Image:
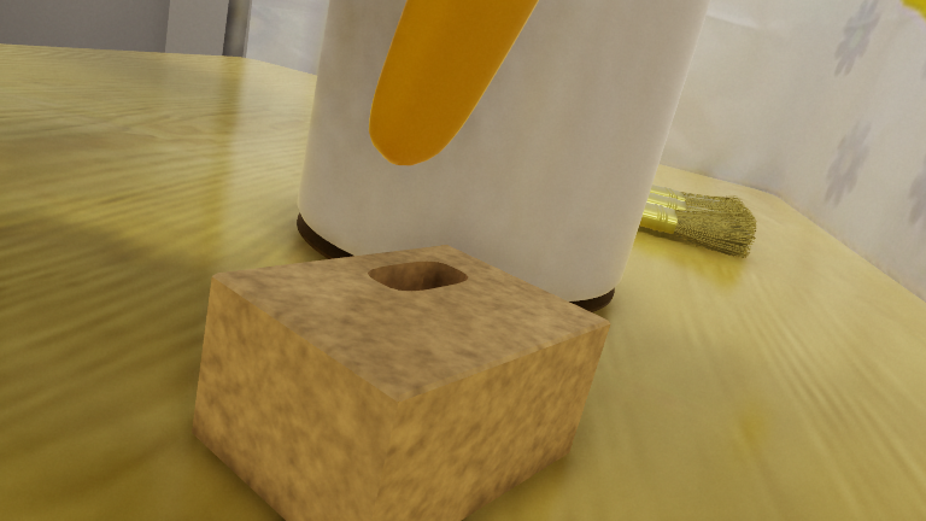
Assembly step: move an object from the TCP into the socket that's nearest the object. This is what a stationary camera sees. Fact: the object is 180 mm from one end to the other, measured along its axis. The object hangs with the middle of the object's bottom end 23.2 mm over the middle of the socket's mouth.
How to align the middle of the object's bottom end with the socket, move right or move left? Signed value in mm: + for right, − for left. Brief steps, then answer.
Leading end at (397, 158), socket at (420, 275)
Gap along the axis ≈ 23.2 mm
Pushed straight in, it lands at (371, 286)
Its miss has a component of 44.9 px left
Scale that way ≈ 5.43 px/mm
Offset = 44.9 / 5.43 = 8.3 mm
Final answer: 8.3
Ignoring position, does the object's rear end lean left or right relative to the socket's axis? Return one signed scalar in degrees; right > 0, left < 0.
14
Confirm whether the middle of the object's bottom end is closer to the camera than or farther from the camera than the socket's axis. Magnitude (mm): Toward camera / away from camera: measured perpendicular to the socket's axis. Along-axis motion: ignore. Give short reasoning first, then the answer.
Leading end at (397, 158), socket at (420, 275)
Gap along the axis ≈ 23.2 mm
Pushed straight in, it lands at (371, 286)
Its miss has a component of 20.9 px closer to the camera
Scale that way ≈ 1.85 px/mm
Offset = 20.9 / 1.85 = 11.3 mm
Final answer: 11.3 mm closer
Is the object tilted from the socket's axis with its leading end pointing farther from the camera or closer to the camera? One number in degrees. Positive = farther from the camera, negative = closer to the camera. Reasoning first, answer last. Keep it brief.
If it were straight, the object would be seen about 80° from end-on
It's seen about 69° from end-on
Its rear end leans 80 - 69 = 11° closer to the camera, so its leading end points farther from the camera
Final answer: 11
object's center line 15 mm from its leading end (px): (436, 78)
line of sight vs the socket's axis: 71°
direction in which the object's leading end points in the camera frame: [-0.45, 0.78, 0.43]
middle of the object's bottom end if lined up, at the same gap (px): (446, 158)
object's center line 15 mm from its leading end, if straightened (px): (416, 68)
